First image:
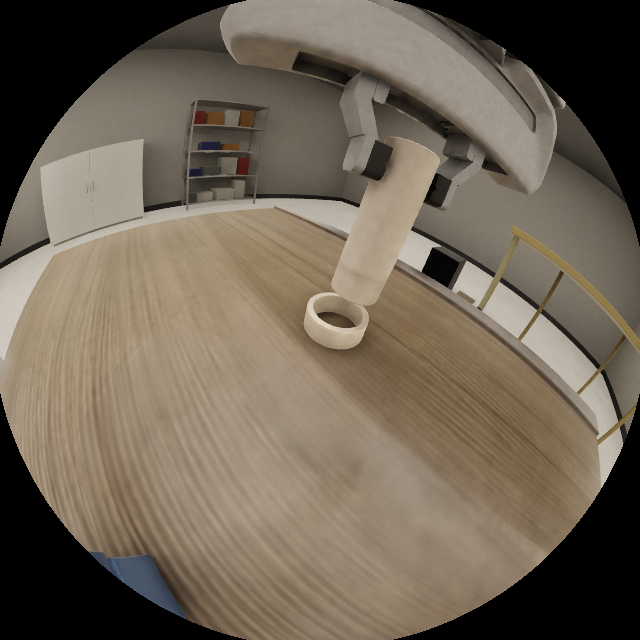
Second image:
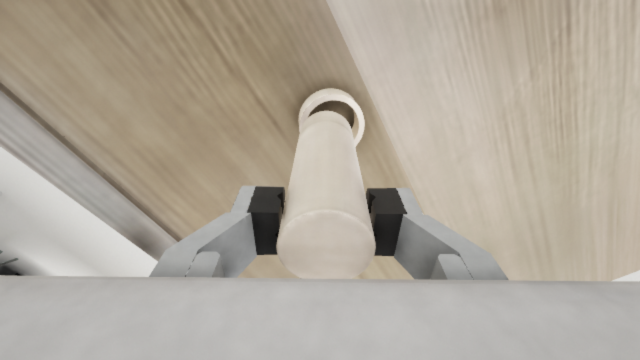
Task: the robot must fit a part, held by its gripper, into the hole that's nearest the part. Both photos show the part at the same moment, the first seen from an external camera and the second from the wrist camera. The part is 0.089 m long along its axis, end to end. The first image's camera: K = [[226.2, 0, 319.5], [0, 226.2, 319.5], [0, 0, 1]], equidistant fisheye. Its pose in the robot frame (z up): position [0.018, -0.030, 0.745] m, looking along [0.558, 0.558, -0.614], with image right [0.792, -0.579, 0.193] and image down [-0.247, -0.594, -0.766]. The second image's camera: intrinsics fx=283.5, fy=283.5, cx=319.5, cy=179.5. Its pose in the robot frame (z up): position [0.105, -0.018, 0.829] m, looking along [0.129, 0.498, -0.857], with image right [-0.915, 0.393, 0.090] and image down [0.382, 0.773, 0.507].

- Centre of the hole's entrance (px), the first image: (338,310)
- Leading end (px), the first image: (353,291)
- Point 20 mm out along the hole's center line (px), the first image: (346,283)
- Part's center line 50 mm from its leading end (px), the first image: (387,213)
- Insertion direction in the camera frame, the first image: [-0.19, 0.77, 0.61]
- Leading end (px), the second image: (325,136)
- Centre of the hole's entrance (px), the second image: (332,127)
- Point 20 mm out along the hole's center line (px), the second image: (337,140)
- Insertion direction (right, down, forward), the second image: [-0.09, -0.51, 0.86]
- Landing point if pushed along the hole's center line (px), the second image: (323,126)
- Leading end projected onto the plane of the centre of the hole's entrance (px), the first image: (347,311)

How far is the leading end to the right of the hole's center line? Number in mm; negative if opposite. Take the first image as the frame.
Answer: 5

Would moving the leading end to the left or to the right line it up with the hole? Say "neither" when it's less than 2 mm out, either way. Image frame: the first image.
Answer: Left

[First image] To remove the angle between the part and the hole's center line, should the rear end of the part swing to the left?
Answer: Yes

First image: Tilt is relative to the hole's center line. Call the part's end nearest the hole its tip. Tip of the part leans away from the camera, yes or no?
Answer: No

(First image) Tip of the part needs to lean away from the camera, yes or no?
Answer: Yes

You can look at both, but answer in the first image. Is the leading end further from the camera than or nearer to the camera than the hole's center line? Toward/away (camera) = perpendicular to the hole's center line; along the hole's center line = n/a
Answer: Further

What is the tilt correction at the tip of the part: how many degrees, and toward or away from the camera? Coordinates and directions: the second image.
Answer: 2° toward the camera

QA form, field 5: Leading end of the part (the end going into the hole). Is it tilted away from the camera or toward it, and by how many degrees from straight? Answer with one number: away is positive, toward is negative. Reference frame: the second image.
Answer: 2°

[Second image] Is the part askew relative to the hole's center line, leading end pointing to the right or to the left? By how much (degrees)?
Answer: Right, 6°

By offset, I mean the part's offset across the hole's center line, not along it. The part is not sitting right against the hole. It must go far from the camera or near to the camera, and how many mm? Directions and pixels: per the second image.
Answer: Far from the camera, by 2 mm.

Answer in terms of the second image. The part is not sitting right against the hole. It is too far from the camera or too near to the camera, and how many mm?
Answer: Too near to the camera, by 2 mm.
